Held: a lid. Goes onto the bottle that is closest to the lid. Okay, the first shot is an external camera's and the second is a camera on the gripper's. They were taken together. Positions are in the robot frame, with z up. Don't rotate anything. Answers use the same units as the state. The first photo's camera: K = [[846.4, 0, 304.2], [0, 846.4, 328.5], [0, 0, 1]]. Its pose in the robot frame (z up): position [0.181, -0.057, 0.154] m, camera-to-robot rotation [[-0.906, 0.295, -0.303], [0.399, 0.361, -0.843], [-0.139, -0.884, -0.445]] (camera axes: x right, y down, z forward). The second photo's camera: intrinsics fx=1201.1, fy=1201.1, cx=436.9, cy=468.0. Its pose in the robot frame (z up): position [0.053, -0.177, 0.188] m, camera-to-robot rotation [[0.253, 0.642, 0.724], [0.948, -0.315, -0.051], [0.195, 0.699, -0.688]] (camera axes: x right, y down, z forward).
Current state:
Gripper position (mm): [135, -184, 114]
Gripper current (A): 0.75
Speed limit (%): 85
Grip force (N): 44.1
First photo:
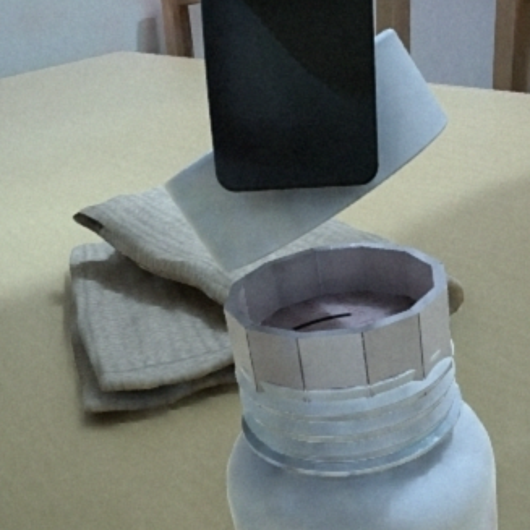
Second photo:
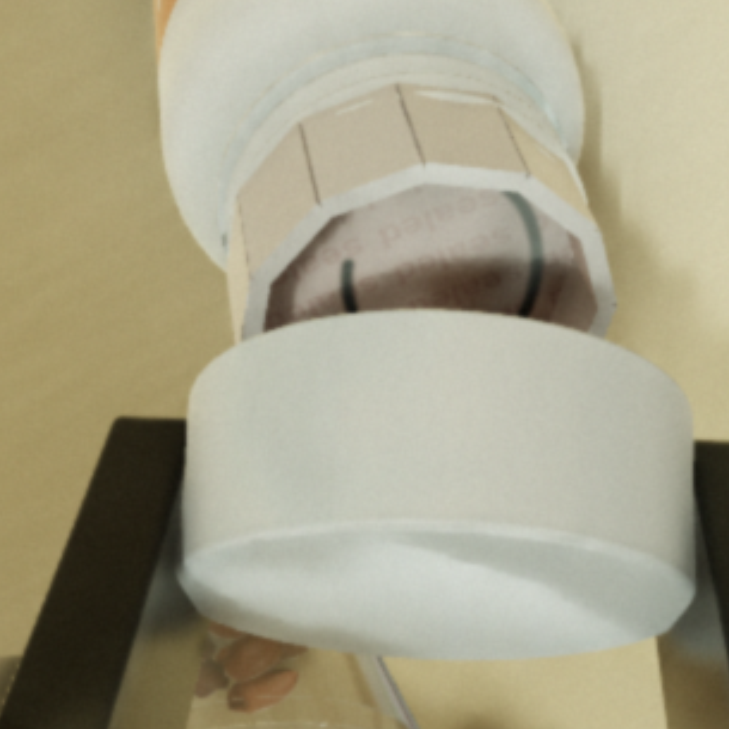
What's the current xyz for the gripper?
[135, -184, 114]
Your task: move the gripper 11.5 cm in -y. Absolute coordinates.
[135, -299, 114]
